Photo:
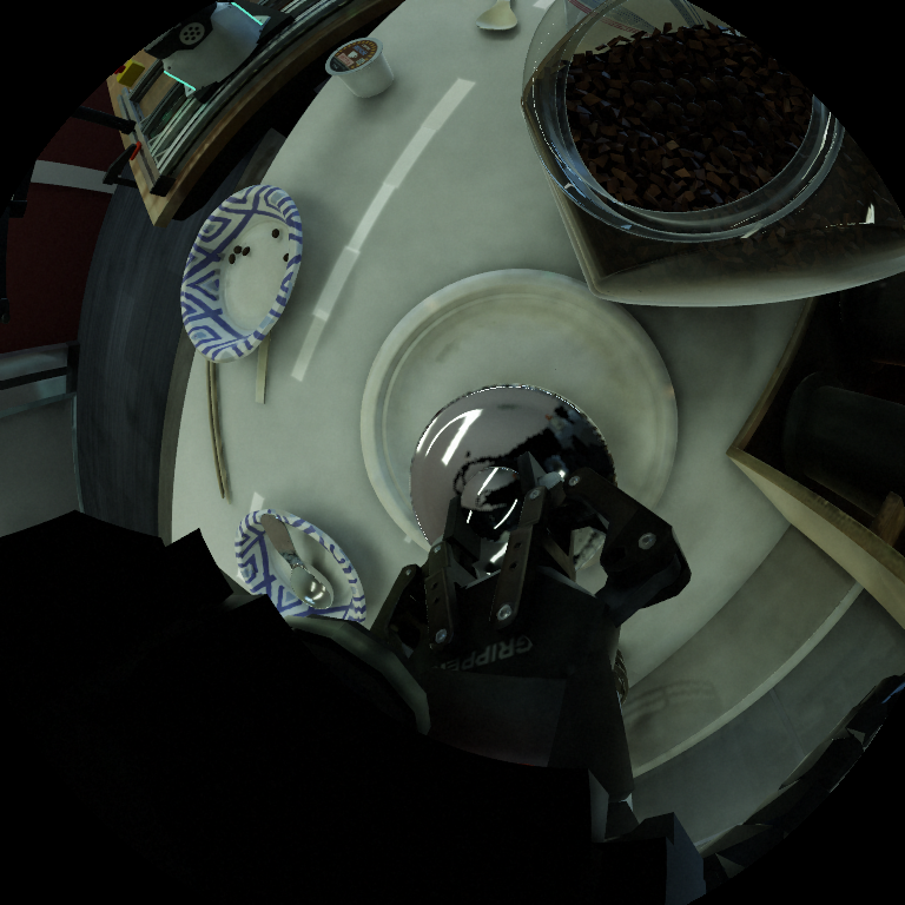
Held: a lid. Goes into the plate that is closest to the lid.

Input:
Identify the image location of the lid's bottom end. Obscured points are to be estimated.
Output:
(511, 488)
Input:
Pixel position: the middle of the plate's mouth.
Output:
(519, 440)
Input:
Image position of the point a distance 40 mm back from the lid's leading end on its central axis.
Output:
(497, 507)
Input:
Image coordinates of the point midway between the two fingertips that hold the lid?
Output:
(497, 486)
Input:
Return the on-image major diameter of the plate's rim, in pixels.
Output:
287 px
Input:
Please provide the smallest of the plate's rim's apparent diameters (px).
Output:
279 px
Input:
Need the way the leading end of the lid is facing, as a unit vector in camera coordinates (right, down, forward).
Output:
[0.34, -0.15, 0.93]
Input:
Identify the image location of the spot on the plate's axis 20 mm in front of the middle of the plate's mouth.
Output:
(518, 449)
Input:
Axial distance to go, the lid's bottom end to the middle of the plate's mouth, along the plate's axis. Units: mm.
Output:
Hard to tell from nearly end-on: probably 1 to 25 mm. A side view would settle it.
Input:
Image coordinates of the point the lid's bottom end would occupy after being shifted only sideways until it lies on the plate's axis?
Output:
(518, 449)
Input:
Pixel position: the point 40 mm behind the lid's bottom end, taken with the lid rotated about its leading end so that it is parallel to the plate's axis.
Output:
(508, 517)
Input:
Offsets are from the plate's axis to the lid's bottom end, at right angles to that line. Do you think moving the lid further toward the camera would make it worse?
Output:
No
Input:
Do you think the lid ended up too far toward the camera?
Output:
No
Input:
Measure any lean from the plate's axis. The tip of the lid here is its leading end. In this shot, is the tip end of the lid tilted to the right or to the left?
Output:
It's tilted to the right.
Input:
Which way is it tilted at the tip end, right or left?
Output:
right
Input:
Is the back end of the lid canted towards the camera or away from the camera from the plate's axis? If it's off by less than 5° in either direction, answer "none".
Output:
towards
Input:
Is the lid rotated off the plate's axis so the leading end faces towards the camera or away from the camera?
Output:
away
